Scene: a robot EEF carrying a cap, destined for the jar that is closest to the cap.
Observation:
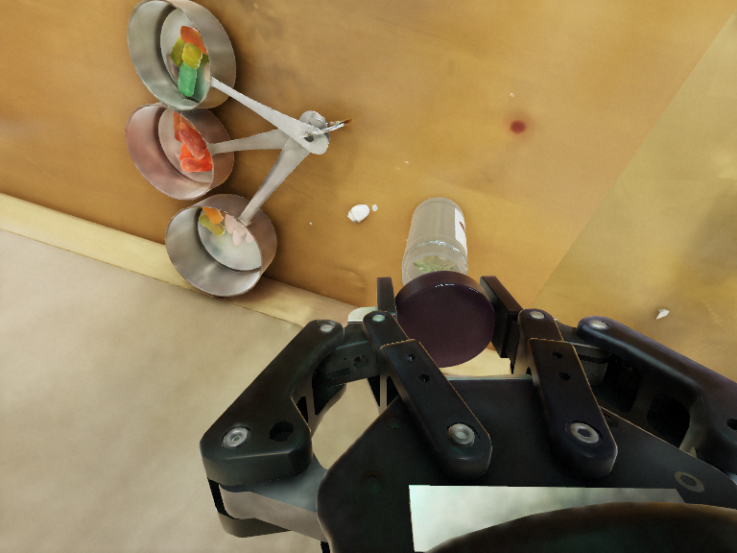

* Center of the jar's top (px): (433, 279)
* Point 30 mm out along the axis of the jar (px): (431, 310)
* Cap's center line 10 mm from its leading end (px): (443, 326)
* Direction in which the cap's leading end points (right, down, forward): [0.01, -0.48, 0.88]
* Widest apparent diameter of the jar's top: 64 px
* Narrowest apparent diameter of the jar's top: 51 px

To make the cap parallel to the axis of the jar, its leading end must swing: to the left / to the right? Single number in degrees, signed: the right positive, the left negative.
11

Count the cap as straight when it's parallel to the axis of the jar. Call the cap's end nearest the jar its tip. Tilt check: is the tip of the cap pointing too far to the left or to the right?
left
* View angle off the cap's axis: 36°

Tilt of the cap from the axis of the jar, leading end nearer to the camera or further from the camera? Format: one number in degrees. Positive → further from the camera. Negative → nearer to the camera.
5

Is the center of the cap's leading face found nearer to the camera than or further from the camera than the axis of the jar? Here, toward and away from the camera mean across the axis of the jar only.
Nearer

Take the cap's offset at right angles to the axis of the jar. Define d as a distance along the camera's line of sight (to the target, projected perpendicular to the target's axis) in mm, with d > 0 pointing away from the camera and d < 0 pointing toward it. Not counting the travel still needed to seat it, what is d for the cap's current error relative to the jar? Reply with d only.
-18.3
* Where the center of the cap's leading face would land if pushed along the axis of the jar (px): (441, 254)
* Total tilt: 12°
